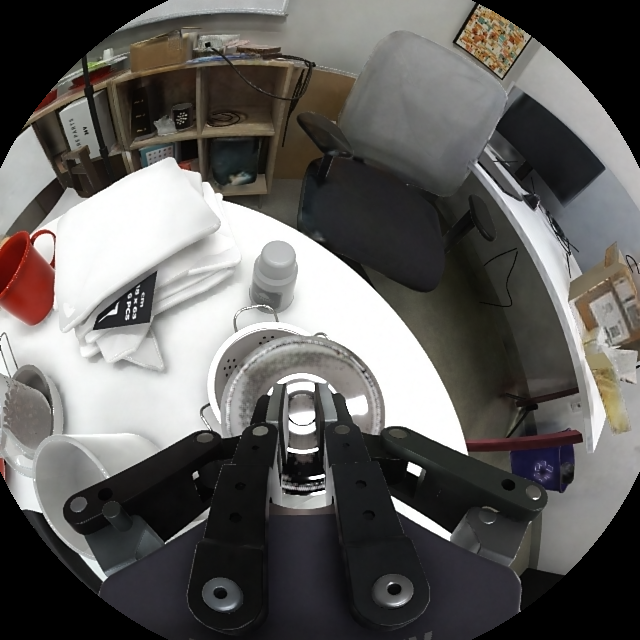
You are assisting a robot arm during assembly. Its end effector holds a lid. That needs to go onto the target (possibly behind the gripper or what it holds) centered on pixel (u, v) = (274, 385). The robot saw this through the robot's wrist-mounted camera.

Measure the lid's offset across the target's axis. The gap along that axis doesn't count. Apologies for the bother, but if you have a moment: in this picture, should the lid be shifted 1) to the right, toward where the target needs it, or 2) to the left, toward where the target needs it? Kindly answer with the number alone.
2
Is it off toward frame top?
No
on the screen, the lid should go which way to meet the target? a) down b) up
b
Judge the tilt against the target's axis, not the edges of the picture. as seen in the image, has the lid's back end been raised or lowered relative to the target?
it's been raised.
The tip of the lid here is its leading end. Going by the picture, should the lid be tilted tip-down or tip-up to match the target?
tip-up
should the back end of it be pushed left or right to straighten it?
right
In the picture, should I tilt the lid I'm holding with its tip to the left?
Yes
